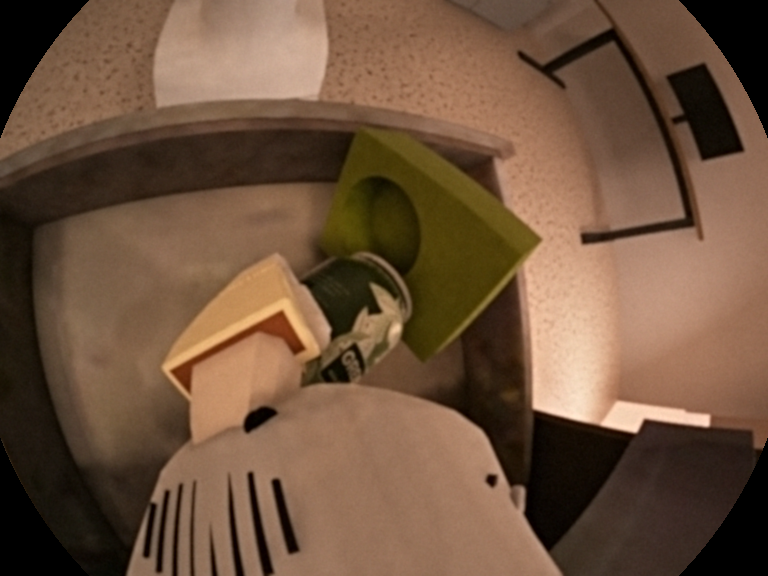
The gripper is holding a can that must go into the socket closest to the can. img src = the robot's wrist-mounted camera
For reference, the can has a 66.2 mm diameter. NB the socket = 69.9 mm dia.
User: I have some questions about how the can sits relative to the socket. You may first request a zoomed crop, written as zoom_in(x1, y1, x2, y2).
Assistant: zoom_in(190, 150, 540, 500)
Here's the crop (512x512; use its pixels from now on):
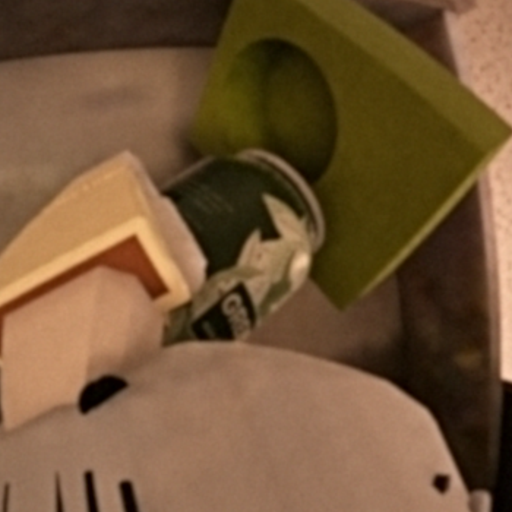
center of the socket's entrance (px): (272, 117)
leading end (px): (275, 204)
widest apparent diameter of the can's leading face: 123 px
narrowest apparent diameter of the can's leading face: 67 px
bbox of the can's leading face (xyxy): [231, 148, 324, 254]
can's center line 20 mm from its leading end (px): (243, 229)
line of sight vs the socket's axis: 46 degrees
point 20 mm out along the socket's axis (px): (238, 125)
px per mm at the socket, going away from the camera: 1.6
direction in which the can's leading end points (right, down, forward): [0.65, -0.52, 0.55]
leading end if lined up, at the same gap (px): (259, 120)
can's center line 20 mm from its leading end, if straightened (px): (241, 218)
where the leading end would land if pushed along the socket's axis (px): (287, 198)
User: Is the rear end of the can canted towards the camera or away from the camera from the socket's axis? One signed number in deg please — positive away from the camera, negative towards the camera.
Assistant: +6
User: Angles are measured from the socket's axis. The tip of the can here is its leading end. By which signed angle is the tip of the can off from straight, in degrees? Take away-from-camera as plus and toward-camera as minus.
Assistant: -6°
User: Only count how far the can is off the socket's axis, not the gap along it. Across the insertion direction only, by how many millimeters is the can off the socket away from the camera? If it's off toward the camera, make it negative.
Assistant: +7.8 mm
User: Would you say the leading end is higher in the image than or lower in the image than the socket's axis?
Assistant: lower
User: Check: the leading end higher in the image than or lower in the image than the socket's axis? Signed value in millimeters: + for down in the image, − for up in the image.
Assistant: +36.5
